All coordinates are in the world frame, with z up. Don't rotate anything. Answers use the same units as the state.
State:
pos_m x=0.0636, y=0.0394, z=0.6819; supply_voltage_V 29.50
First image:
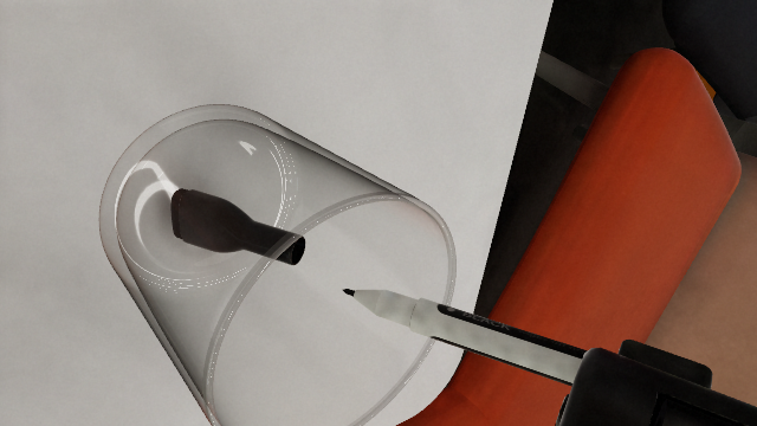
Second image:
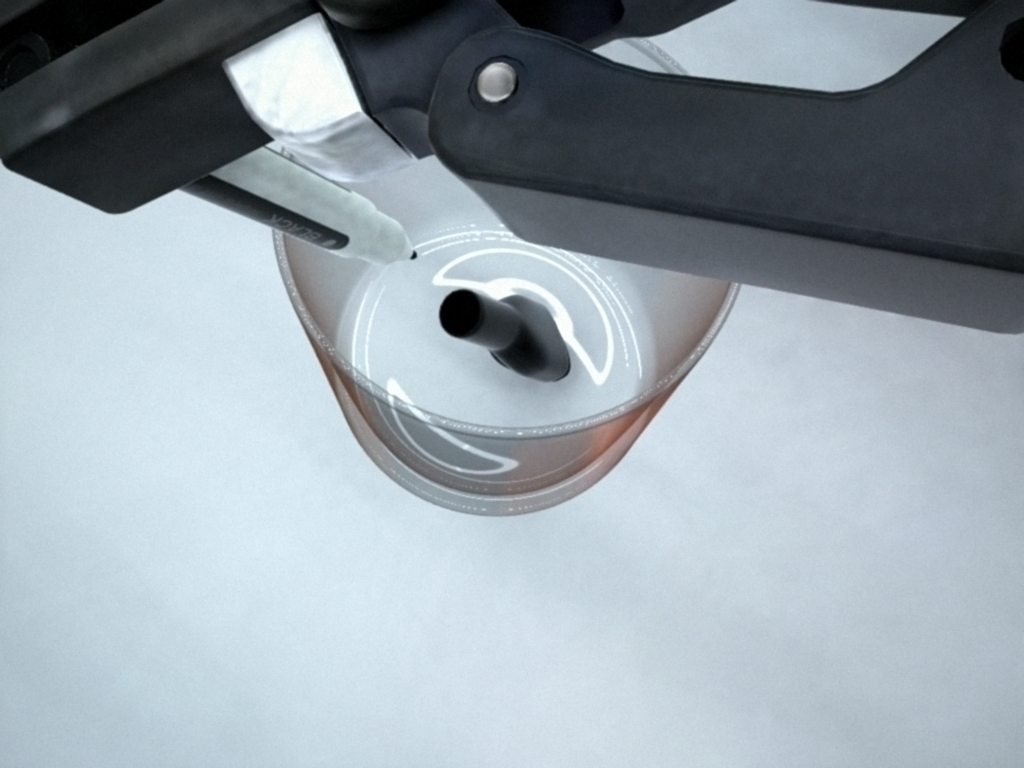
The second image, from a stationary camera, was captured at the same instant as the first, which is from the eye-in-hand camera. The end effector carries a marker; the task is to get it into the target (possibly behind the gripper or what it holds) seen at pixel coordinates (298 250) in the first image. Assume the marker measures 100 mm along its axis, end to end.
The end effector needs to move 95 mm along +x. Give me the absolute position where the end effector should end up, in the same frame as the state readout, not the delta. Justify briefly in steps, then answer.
Now at x=0.0636, y=0.0394, z=0.6819
Move by x=0.0950, y=0.0000, z=0.0000
x: 0.0636 + 0.0950 = 0.1586
y: 0.0394 + 0.0000 = 0.0394
z: 0.6819 + 0.0000 = 0.6819
Answer: x=0.1586, y=0.0394, z=0.6819

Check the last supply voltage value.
29.50 V
